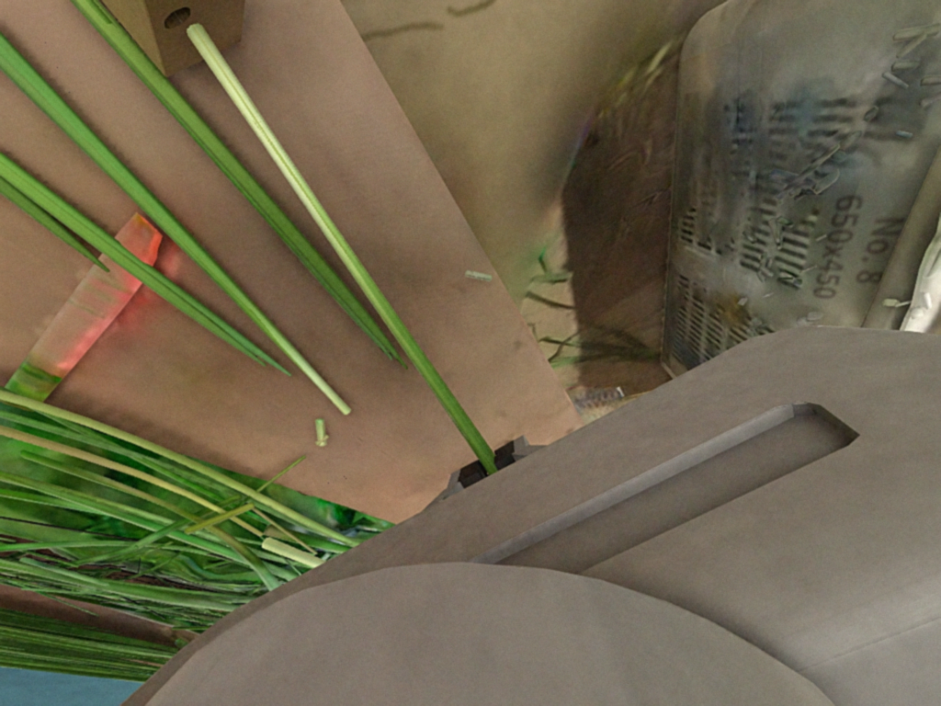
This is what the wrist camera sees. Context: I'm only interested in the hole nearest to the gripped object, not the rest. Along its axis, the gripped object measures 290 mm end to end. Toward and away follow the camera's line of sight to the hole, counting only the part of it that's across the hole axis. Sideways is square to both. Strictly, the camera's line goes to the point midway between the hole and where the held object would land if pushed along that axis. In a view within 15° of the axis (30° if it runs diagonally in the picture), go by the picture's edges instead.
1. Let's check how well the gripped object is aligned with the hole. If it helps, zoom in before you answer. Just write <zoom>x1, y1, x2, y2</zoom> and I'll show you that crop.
<zoom>110, 0, 280, 170</zoom>
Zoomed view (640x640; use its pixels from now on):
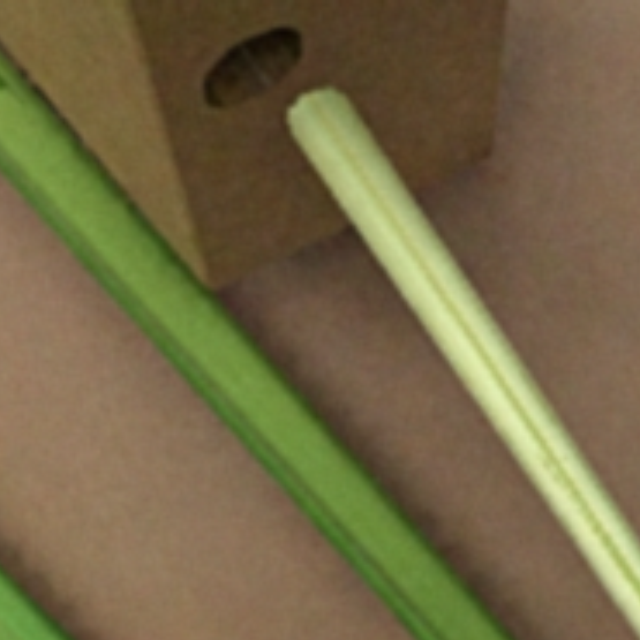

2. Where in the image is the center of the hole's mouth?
(253, 68)

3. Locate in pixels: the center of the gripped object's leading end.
(307, 99)

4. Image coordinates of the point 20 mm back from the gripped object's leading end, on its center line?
(498, 380)

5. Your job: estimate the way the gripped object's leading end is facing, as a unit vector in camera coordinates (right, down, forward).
[-0.50, -0.81, -0.31]

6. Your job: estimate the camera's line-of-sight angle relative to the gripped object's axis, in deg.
58

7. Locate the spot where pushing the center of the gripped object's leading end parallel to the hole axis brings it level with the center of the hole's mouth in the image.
(273, 53)

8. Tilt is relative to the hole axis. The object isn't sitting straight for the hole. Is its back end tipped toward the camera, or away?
Toward

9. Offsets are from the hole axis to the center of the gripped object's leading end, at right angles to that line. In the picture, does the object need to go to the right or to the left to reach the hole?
It needs to go to the left.

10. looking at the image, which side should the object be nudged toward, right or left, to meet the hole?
left

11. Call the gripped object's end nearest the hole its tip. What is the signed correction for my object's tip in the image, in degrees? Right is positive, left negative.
-4°

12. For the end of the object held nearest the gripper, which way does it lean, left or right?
left

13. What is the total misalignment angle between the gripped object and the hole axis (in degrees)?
14
